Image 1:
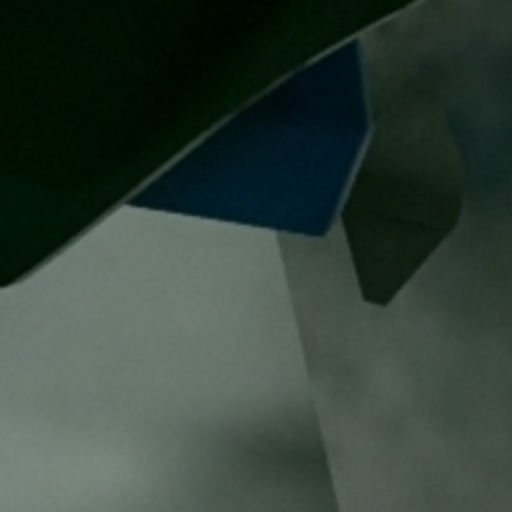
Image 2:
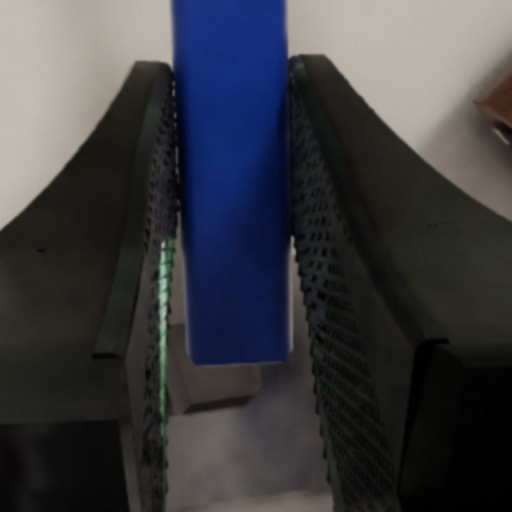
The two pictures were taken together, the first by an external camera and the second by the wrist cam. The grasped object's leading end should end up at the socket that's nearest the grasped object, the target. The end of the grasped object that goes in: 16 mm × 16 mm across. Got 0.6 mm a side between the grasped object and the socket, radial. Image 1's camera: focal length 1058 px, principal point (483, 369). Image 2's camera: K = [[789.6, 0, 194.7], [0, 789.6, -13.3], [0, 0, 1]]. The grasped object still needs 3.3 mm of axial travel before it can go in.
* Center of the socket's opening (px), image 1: (396, 191)
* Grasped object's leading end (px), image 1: (351, 135)
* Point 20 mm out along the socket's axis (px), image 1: (184, 138)
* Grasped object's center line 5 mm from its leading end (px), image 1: (296, 123)
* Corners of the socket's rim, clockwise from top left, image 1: (424, 54), (476, 202), (370, 324), (331, 182)
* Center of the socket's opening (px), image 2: (204, 362)
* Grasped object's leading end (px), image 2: (237, 341)
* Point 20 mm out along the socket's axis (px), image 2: (179, 268)
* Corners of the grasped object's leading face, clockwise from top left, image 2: (192, 316), (276, 312), (288, 369), (194, 374)
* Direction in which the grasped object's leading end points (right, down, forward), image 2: [0.04, 0.98, 0.21]
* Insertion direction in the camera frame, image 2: [0.19, 0.89, 0.41]
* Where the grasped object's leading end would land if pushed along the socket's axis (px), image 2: (241, 356)
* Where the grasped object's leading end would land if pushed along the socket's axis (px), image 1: (381, 143)
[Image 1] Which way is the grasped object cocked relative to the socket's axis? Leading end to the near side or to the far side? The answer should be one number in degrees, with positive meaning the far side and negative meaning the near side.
-15
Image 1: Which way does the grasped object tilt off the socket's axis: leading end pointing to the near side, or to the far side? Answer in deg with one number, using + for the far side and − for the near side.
-15
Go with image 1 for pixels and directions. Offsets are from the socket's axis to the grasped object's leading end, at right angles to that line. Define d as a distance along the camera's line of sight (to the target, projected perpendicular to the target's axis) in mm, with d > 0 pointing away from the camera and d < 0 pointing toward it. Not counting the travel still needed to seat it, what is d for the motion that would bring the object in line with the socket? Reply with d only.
-4.5
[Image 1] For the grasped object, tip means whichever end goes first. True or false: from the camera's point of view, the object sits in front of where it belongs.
False
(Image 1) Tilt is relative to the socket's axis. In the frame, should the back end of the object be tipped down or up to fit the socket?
up
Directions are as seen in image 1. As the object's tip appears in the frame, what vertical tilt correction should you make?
Tip tilted down
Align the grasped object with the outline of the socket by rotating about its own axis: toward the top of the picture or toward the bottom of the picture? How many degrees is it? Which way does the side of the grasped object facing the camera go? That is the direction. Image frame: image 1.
2° down
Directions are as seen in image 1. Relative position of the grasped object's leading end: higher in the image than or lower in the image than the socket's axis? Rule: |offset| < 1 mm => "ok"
Higher
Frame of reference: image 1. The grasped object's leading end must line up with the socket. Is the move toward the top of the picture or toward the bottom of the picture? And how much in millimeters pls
3.8 mm down
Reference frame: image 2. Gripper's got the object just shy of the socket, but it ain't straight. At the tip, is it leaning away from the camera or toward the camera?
Toward
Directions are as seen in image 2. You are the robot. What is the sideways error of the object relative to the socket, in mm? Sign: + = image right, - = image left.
+5.8 mm
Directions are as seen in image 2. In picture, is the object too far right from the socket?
Yes
